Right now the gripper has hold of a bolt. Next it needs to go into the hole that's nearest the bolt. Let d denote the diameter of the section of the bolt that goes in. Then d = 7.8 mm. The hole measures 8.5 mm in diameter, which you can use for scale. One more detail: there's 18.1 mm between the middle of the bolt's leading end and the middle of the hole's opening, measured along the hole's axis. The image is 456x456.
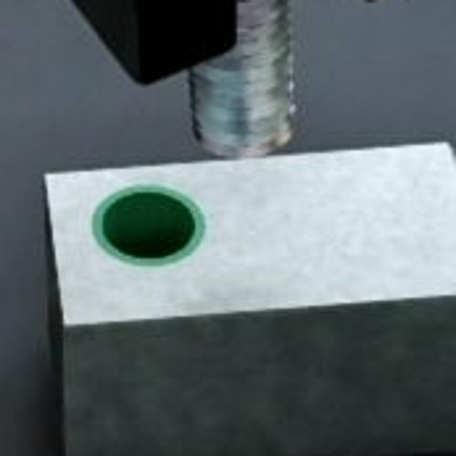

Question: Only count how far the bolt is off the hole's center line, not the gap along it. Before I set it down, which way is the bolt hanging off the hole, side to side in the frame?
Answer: Right
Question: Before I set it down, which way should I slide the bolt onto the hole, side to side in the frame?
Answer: Left
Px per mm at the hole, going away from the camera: 7.9
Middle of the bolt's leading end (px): [243, 124]
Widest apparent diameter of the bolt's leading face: 102 px
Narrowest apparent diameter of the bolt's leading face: 66 px
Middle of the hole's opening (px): [148, 224]
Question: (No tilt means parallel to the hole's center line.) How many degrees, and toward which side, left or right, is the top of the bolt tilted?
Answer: 7 degrees, left
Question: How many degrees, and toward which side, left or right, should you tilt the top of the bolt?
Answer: 7 degrees, right
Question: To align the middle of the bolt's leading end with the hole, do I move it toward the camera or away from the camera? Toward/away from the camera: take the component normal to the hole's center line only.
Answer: Away
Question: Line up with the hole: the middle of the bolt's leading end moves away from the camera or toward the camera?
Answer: Away
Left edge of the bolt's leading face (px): [192, 126]
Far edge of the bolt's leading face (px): [244, 91]
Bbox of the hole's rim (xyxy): [100, 191, 195, 259]
